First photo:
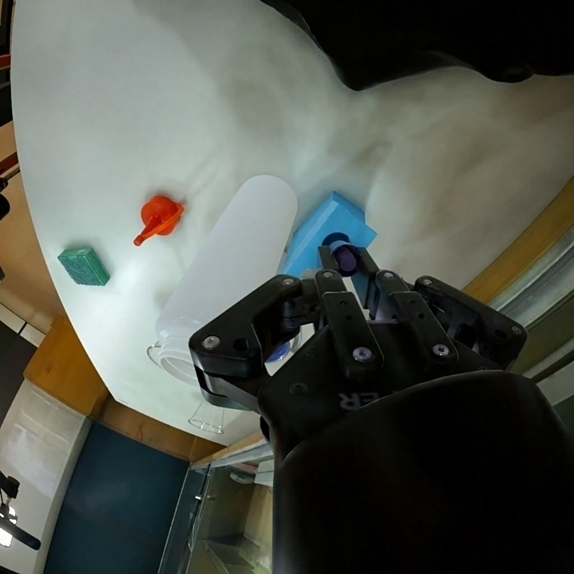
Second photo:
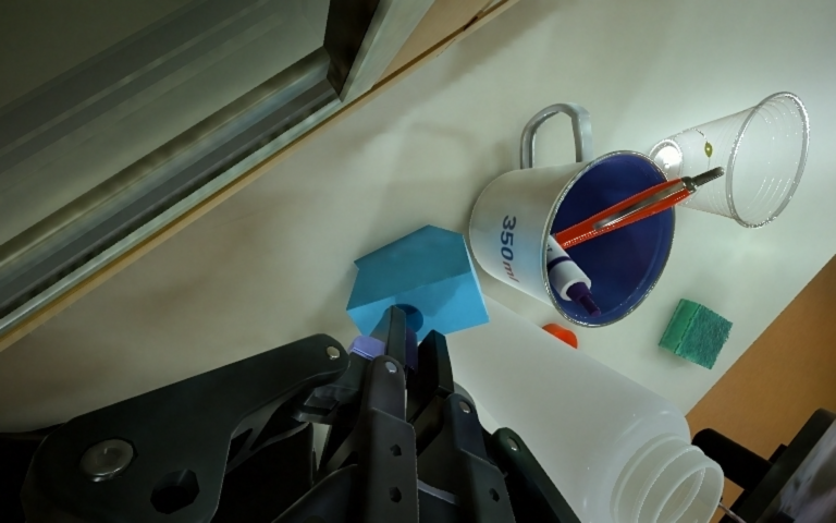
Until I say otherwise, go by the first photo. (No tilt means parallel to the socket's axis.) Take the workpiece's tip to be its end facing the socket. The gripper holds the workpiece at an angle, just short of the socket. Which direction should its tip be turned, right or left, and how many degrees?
Right, 3 degrees
